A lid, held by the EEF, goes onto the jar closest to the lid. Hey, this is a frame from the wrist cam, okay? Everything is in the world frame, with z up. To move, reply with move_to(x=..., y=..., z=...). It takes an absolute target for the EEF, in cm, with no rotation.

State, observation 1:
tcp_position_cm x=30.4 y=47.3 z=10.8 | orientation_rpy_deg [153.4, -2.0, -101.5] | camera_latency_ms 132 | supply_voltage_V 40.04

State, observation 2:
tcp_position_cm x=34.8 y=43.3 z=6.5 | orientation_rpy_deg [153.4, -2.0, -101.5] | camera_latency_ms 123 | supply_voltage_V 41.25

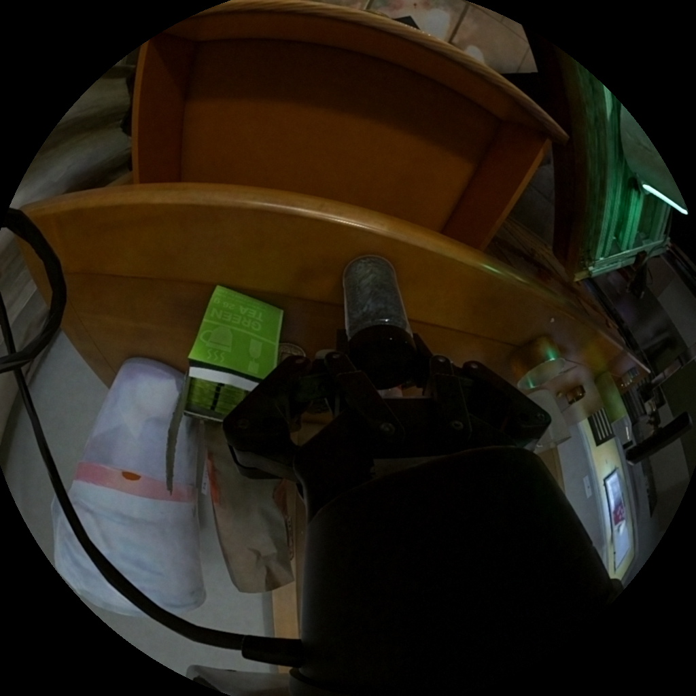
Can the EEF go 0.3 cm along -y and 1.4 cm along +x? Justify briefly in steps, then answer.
Now at x=34.8 y=43.3 z=6.5
Move by x=1.4 y=-0.3 z=0.0
x: 34.8 + 1.4 = 36.2
y: 43.3 - 0.3 = 43.0
z: 6.5 + 0.0 = 6.5
So: move_to(x=36.2, y=43.0, z=6.5)
